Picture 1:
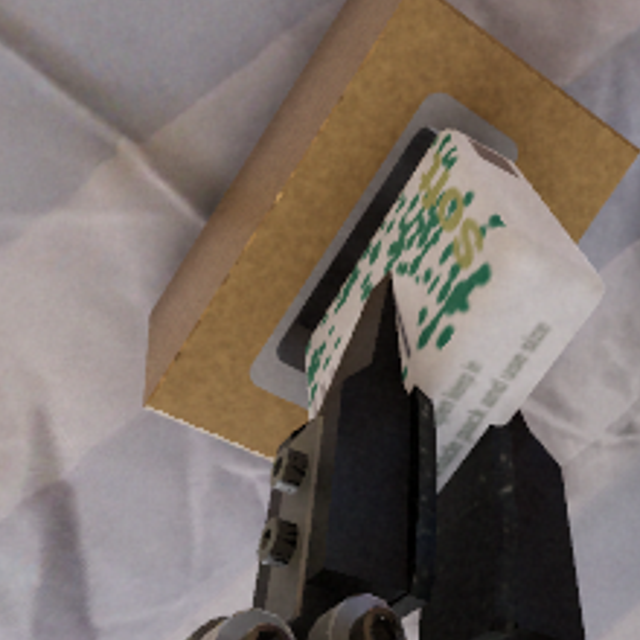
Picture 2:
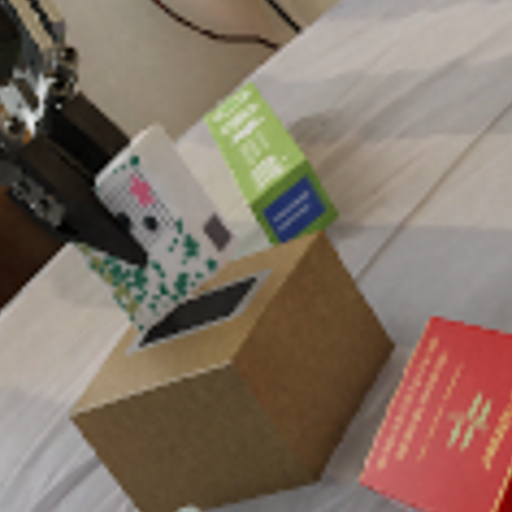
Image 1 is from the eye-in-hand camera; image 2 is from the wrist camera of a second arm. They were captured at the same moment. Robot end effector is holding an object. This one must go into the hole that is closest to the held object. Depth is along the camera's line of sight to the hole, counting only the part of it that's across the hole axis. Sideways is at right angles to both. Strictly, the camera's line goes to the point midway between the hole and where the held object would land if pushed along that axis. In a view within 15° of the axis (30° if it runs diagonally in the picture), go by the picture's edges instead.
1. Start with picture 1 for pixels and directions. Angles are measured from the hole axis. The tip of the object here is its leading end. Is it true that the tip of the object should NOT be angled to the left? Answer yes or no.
no
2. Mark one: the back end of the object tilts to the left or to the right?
left
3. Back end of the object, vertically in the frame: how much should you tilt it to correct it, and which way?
8.3°, up
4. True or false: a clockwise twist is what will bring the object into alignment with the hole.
True
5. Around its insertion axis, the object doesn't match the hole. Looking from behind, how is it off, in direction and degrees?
Counter-clockwise by 5.3°
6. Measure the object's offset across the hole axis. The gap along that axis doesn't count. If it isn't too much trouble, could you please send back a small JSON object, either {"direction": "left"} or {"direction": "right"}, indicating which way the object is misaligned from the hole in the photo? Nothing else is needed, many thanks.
{"direction": "right"}
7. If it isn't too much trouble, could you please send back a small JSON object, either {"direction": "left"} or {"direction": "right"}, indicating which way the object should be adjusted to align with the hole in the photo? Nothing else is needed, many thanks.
{"direction": "left"}
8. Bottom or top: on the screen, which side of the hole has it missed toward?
top
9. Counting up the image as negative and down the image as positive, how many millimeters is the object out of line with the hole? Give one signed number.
-3.8 mm
